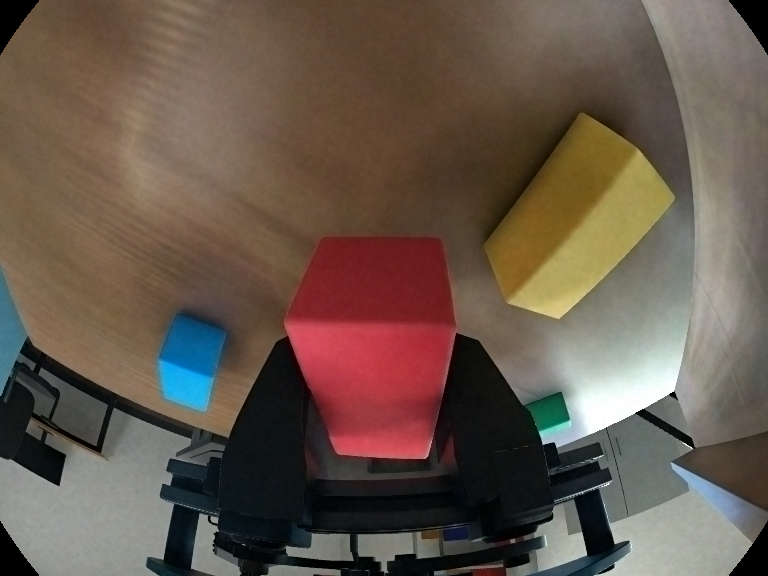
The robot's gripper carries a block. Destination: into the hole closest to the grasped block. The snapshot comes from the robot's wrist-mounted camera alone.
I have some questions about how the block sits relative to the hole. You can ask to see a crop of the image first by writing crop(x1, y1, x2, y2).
crop(200, 220, 530, 550)
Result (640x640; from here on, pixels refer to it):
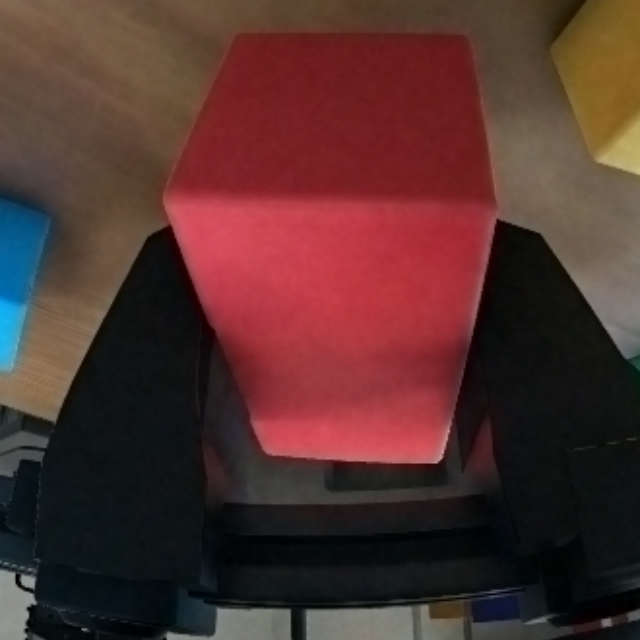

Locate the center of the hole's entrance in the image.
[393, 422]

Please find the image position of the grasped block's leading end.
[357, 386]

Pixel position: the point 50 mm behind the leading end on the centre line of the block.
[343, 181]

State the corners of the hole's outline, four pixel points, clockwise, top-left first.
[322, 361], [455, 354], [470, 483], [324, 492]

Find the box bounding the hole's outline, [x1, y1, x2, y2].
[322, 354, 470, 492]

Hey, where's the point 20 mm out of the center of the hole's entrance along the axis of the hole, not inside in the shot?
[397, 395]

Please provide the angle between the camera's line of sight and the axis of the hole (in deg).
15 deg

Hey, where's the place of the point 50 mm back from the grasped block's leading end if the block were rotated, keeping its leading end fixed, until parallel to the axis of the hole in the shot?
[348, 232]

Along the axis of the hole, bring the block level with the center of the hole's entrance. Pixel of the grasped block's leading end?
[359, 425]

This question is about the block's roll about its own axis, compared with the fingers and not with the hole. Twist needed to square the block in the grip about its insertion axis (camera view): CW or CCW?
CCW

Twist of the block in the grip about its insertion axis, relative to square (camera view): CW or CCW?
CW

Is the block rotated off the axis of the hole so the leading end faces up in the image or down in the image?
down

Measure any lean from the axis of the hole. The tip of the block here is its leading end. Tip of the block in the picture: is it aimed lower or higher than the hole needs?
lower

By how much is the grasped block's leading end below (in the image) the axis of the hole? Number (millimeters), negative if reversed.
0.7

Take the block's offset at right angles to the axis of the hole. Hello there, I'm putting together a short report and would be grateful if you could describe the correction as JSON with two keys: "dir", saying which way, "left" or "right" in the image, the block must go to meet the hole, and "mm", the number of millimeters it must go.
{"dir": "right", "mm": 7.3}

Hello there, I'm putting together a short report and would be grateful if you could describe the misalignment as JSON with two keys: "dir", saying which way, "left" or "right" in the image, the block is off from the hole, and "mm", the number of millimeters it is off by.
{"dir": "left", "mm": 7.3}

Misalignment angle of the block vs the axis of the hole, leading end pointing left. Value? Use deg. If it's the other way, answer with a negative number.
-1

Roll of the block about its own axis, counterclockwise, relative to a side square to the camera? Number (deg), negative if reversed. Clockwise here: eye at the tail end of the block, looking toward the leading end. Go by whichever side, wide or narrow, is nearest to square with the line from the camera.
-7

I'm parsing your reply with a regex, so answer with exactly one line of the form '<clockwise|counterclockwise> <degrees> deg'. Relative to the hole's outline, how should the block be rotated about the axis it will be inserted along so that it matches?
counterclockwise 6 deg

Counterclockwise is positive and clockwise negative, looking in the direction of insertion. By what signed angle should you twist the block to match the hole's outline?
+6°
